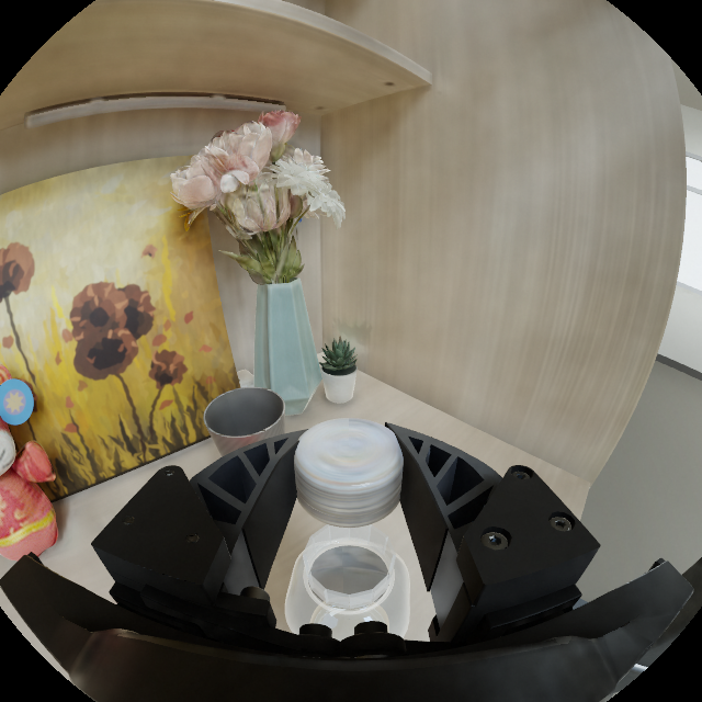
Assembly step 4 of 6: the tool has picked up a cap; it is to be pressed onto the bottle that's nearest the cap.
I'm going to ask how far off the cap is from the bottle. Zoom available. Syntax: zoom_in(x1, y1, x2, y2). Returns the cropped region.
zoom_in(240, 350, 510, 620)
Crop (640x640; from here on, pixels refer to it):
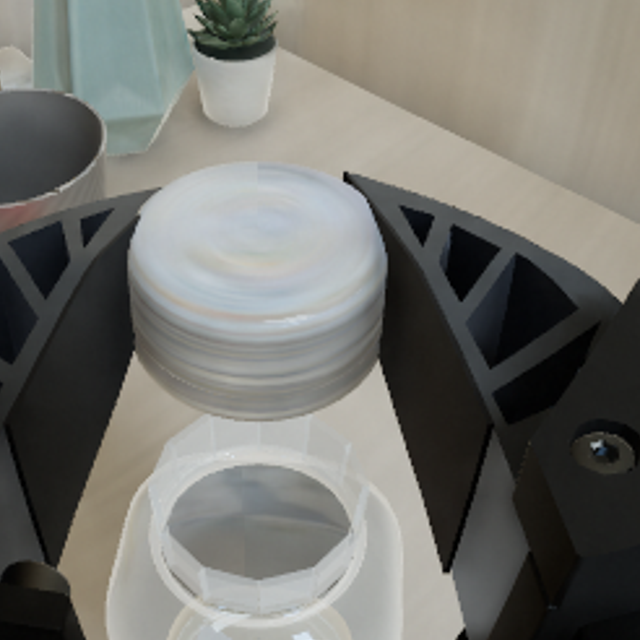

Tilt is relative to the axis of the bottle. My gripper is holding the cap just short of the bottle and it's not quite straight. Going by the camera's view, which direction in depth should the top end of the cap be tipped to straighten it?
Toward the camera

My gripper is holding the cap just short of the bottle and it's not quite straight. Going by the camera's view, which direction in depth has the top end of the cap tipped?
Away from the camera

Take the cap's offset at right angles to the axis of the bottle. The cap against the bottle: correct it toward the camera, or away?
toward the camera

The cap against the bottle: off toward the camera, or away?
away

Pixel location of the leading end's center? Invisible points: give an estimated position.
(258, 324)

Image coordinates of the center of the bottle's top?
(258, 490)

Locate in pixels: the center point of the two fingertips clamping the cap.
(257, 210)

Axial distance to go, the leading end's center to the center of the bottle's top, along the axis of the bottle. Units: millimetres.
17.1 mm

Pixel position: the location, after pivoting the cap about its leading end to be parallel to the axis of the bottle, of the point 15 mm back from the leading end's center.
(258, 263)

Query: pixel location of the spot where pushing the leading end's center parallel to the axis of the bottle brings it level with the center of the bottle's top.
(258, 381)
